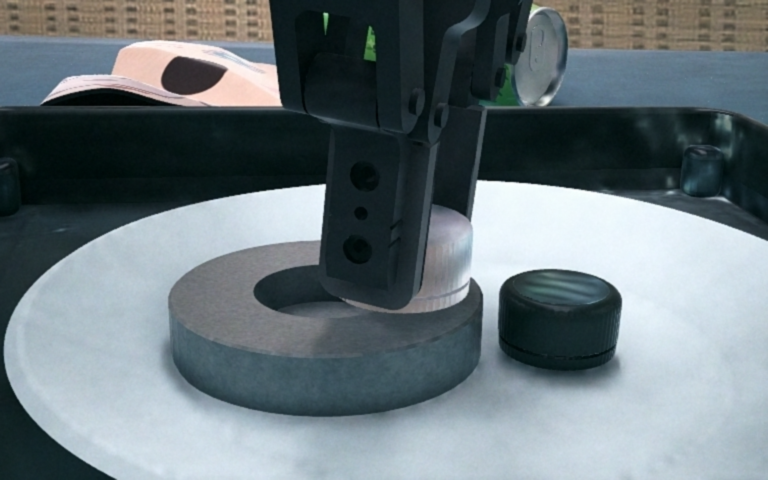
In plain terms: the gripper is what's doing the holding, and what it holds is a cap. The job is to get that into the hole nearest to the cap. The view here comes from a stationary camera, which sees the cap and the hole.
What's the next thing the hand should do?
Shift the cap 17.8 mm left and 5.9 mm away from the camera. Then push it straight in.
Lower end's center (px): (400, 288)
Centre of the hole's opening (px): (326, 289)
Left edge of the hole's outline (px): (253, 288)
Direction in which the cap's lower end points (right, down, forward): [-0.01, 0.95, 0.32]
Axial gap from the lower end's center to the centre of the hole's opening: 2.9 mm
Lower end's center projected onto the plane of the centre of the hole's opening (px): (400, 299)
